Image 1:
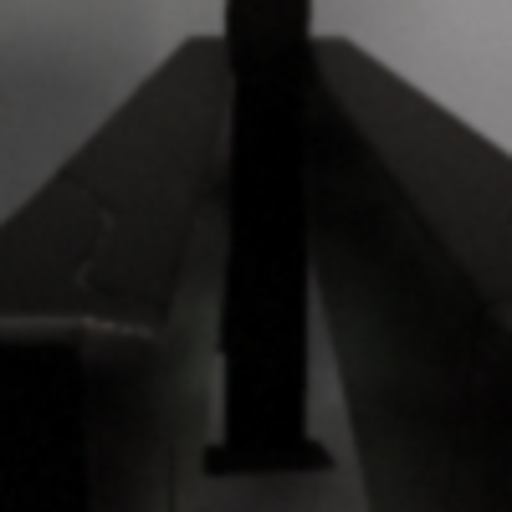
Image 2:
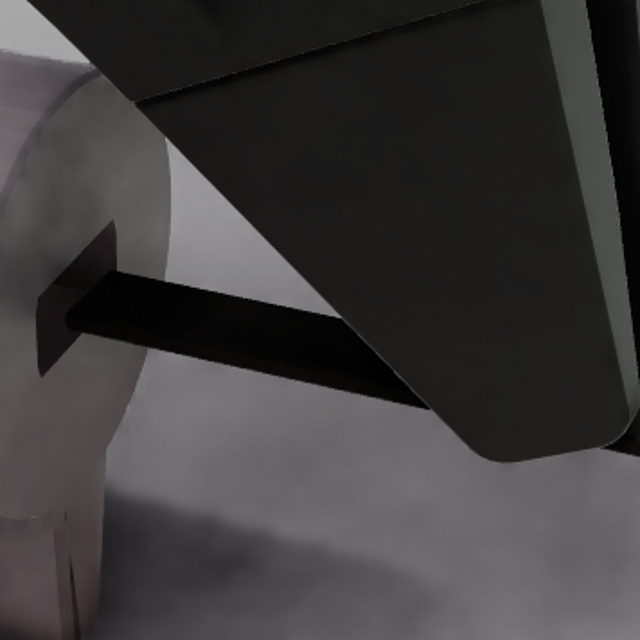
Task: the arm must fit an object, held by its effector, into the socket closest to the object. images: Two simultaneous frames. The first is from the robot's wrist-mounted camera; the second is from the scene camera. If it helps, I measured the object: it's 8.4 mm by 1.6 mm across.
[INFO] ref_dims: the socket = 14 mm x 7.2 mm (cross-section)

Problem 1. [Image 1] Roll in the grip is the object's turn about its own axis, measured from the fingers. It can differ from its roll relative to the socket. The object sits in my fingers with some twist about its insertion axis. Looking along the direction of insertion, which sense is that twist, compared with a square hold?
Counterclockwise

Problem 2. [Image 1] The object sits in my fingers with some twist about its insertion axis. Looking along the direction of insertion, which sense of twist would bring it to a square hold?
Clockwise

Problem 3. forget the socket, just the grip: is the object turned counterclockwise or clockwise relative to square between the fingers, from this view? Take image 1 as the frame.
counterclockwise

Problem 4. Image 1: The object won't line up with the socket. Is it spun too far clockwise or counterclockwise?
It's spun 5° too far clockwise.
